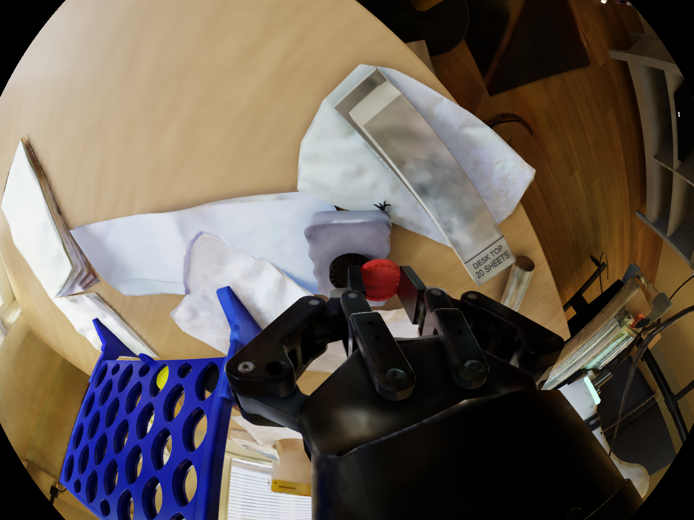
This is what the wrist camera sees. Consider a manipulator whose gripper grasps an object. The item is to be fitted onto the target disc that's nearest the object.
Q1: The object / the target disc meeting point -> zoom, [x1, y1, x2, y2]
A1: [300, 190, 450, 340]
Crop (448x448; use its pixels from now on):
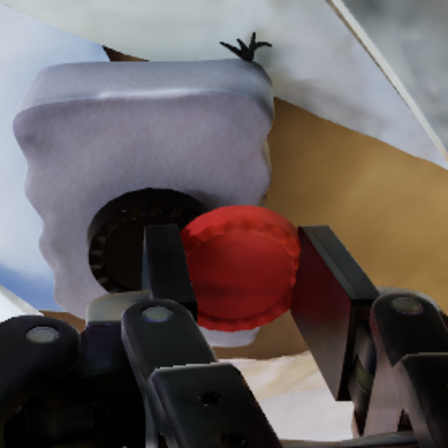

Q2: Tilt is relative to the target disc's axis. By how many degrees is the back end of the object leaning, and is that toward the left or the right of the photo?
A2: 2°, toward the right.

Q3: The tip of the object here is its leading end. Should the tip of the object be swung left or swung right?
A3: It should be swung right.

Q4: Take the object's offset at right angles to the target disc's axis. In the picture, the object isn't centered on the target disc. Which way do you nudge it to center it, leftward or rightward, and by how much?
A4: Leftward, 18 mm

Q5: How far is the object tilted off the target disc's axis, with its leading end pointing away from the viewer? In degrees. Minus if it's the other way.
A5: 5

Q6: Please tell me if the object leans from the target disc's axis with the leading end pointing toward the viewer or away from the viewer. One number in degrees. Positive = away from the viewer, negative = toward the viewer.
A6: 5
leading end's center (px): (236, 262)
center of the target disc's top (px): (156, 259)
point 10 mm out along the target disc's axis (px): (159, 289)
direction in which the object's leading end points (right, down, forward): [-0.06, -0.55, 0.83]
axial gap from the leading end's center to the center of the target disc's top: 5 mm
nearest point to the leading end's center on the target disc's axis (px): (158, 274)
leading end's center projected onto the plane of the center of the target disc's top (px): (233, 247)
